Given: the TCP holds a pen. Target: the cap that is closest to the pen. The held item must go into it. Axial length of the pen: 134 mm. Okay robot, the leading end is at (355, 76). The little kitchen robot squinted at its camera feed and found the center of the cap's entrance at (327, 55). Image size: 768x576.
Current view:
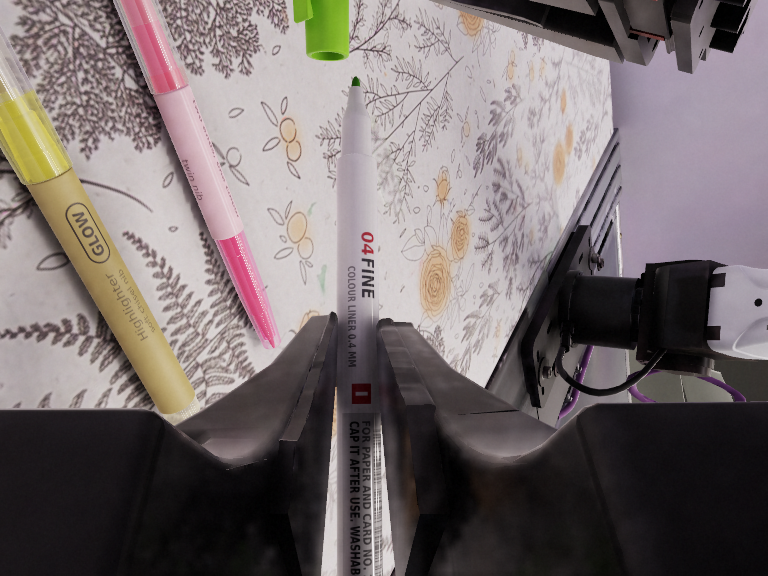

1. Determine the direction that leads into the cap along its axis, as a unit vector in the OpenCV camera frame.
[0.00, -0.99, -0.13]
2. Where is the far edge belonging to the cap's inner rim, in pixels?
(328, 59)
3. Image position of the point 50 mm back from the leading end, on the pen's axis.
(357, 262)
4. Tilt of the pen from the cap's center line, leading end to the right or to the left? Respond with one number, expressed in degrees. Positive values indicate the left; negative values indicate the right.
0
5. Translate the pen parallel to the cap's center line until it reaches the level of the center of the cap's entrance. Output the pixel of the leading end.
(355, 55)
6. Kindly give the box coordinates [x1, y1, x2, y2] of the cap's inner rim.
[311, 51, 343, 59]
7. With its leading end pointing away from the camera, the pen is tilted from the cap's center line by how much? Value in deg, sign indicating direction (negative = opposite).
19
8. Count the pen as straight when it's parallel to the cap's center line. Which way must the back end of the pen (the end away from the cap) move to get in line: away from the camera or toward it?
Away from the camera
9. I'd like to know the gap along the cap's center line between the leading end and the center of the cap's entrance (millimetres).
5 mm
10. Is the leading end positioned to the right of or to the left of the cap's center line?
right
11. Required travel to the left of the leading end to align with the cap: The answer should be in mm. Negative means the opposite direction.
7
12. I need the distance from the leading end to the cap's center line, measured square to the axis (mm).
7 mm
